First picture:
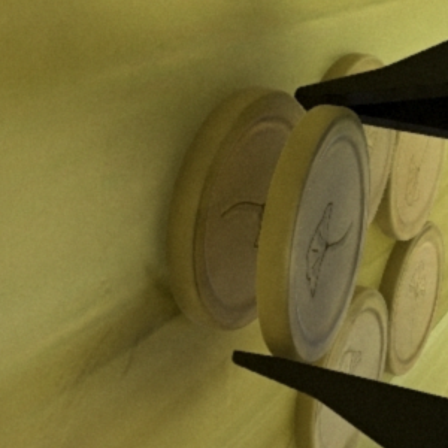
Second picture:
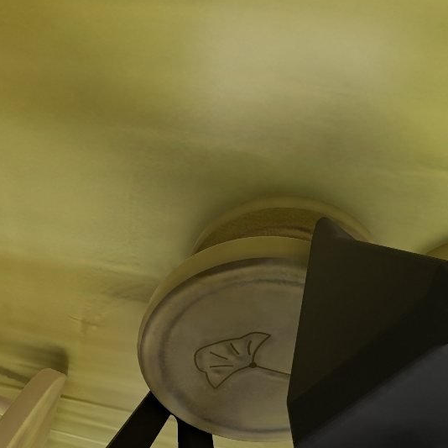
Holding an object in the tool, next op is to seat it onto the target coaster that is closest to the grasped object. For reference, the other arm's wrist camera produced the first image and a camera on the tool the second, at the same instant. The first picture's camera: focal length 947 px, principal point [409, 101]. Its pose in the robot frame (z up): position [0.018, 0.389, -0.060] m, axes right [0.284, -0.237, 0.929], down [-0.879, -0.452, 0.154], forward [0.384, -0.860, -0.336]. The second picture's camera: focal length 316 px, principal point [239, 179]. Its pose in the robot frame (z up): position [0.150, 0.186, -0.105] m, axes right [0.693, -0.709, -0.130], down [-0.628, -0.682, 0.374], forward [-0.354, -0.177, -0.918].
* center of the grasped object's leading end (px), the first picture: [305, 230]
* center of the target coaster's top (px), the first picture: [260, 209]
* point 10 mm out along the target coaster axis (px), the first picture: [287, 215]
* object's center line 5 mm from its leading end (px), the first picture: [321, 233]
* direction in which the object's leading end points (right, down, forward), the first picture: [-0.97, -0.11, 0.23]
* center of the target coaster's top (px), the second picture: [284, 296]
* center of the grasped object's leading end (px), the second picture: [264, 337]
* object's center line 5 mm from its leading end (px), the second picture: [265, 351]
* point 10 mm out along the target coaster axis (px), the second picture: [284, 316]
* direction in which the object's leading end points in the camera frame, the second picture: [0.01, -0.37, 0.93]
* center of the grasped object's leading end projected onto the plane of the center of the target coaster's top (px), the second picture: [267, 294]
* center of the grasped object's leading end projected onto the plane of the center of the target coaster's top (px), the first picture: [249, 218]

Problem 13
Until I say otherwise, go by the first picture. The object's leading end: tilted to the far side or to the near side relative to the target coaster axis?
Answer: near side

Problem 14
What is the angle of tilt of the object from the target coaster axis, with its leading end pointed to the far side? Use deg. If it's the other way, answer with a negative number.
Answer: -6

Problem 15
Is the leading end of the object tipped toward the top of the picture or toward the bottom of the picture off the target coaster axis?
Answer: down

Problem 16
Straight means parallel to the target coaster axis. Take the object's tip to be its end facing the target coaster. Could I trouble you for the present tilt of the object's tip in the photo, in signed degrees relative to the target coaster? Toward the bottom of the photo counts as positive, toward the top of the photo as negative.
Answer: +4°

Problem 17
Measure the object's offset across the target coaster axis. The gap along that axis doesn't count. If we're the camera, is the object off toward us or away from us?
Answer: toward us

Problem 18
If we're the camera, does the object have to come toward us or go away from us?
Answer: away from us
